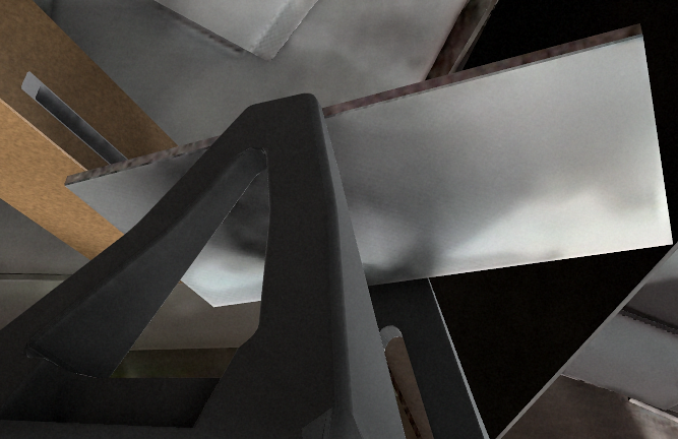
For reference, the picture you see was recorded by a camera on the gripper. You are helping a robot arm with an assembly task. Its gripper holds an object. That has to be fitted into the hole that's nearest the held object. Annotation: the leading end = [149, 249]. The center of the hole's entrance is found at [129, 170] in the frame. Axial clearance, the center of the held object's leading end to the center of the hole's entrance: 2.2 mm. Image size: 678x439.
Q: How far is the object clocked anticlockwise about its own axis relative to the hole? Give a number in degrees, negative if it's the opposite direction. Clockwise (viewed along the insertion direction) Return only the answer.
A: -1
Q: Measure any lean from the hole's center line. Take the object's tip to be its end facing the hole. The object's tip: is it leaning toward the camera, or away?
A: toward
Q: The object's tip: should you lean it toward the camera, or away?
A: away
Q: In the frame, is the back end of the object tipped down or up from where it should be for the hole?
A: up
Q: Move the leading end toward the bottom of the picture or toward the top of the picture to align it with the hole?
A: Up
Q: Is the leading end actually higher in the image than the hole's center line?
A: No
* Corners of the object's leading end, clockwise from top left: [68, 175], [215, 298], [213, 307], [64, 185]
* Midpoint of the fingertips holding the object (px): [349, 200]
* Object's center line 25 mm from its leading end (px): [234, 232]
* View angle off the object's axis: 52°
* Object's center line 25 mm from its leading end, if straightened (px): [233, 236]
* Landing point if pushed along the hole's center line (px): [142, 250]
